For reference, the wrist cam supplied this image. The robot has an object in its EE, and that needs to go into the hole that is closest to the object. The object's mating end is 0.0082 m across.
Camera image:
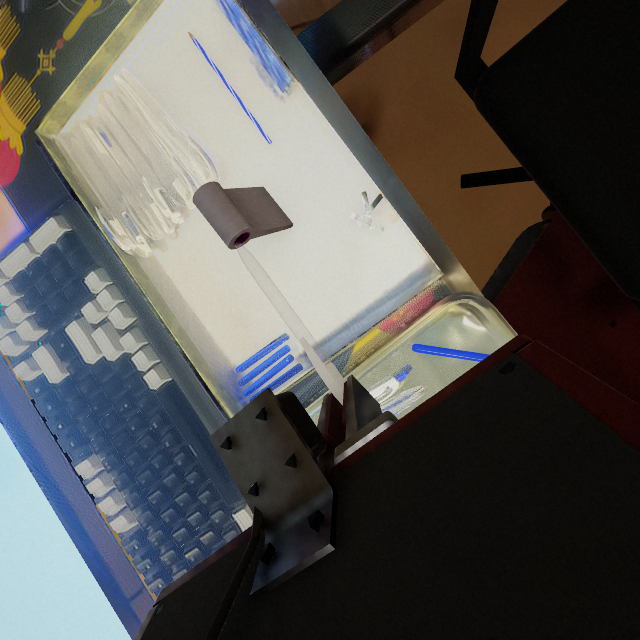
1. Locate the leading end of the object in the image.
[237, 244]

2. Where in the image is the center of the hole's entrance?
[242, 238]

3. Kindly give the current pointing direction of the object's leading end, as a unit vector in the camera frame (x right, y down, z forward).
[-0.58, -0.77, 0.26]

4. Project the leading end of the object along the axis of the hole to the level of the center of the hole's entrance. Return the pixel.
[235, 241]

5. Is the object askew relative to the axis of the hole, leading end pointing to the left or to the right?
Right

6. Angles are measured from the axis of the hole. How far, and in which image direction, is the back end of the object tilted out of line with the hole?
2° to the left

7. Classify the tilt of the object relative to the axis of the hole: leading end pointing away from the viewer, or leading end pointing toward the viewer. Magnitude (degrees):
Away, 10°
